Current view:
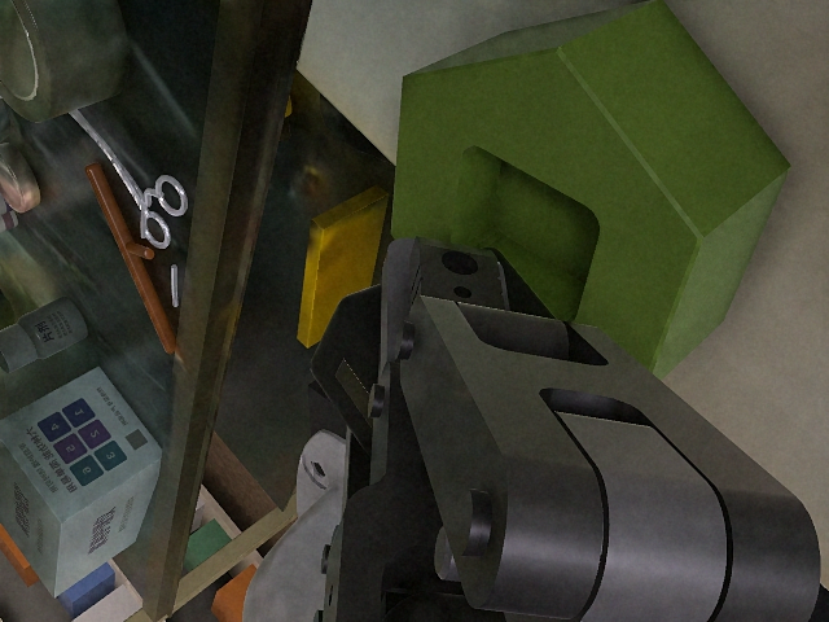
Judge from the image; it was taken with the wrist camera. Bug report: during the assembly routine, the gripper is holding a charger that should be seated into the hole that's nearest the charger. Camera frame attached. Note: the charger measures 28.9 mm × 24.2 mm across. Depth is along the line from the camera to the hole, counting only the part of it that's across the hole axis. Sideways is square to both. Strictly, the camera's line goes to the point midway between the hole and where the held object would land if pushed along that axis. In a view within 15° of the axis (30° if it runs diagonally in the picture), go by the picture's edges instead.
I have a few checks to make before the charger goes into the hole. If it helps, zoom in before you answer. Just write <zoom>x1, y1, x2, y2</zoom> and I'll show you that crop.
<zoom>270, 50, 750, 530</zoom>
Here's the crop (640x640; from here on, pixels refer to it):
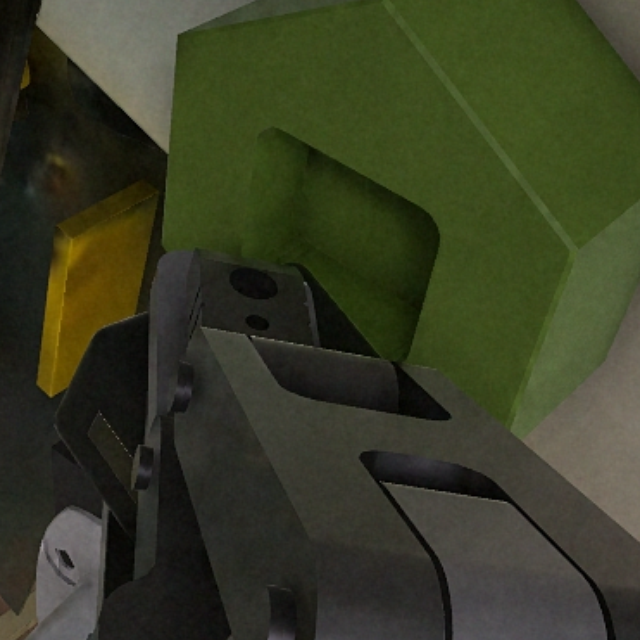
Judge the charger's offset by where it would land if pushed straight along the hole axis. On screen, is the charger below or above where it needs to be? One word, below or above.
below
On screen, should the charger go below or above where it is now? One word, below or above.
above
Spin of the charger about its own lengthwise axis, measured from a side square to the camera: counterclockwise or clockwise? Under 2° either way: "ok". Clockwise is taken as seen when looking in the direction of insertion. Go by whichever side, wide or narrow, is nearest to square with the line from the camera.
counterclockwise
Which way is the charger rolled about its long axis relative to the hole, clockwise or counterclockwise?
clockwise
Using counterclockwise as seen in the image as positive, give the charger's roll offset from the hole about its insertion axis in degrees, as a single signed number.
-16
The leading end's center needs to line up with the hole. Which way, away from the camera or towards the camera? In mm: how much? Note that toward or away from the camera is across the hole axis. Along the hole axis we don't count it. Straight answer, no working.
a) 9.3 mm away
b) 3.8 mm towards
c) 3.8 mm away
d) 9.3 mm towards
d
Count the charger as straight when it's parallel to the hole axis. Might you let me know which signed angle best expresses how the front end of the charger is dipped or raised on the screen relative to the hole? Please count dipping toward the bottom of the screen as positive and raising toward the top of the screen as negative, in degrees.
+10°
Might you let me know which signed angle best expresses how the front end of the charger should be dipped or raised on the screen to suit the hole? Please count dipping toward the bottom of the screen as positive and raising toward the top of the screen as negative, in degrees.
-10°
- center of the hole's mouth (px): [332, 248]
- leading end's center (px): [325, 364]
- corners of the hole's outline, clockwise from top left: [259, 117], [446, 221], [403, 375], [238, 269]
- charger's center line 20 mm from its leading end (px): [233, 405]
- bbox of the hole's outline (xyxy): [238, 117, 446, 375]
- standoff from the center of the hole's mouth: 6.8 mm
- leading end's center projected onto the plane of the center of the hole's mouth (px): [351, 344]
